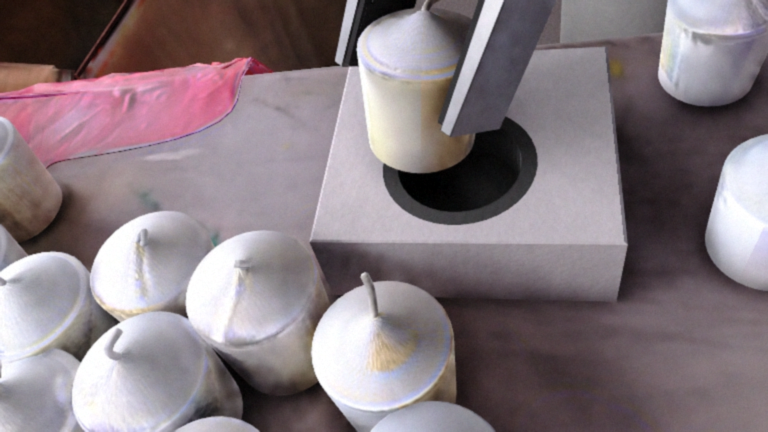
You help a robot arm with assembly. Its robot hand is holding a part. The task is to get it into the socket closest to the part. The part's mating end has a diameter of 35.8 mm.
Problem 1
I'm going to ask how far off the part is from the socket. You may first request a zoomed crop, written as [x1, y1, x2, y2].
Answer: [250, 0, 580, 330]
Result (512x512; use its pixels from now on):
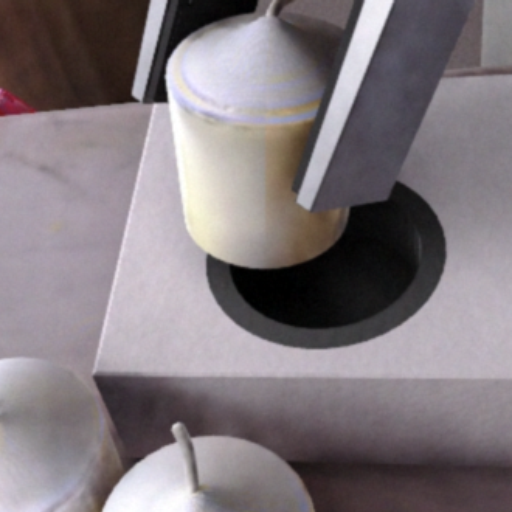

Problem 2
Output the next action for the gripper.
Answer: Swing the part's upper end 7.1° left and 5.2° toward the camera, pivoting on its leading end. Shift the part 10.8 mm right and 8.6 mm toward the camera. Then guide it straight in.
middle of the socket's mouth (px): (323,252)
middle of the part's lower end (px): (266,219)
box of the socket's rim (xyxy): [229, 183, 421, 328]
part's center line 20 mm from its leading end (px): (265,142)
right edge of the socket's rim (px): (419,236)
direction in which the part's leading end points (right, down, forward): [0.05, 0.68, 0.73]
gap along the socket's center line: 3.6 mm
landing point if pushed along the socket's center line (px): (268,230)
